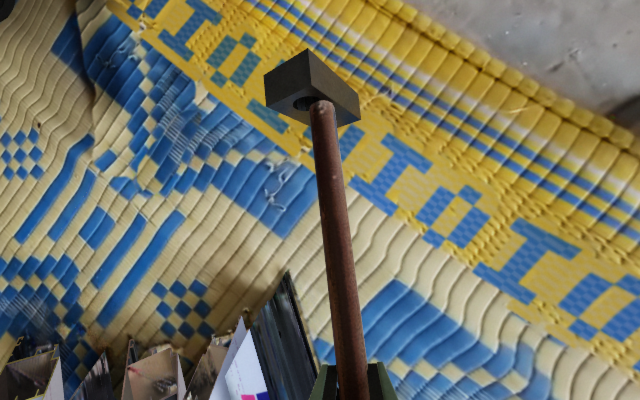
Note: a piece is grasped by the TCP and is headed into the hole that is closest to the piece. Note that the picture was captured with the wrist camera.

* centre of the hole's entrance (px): (307, 104)
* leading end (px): (321, 107)
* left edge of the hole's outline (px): (292, 105)
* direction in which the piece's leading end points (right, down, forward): [-0.11, -0.98, 0.18]
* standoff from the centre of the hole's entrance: 3.5 mm
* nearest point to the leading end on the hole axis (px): (308, 108)
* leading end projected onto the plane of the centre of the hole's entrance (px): (321, 103)
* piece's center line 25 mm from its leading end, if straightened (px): (324, 135)
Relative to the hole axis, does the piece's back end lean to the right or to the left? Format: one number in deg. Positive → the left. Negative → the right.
-0.6
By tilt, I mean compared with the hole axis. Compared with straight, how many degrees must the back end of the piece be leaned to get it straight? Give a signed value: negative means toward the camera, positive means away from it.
+6.0°
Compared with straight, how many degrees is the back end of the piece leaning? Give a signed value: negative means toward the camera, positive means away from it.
-6.0°
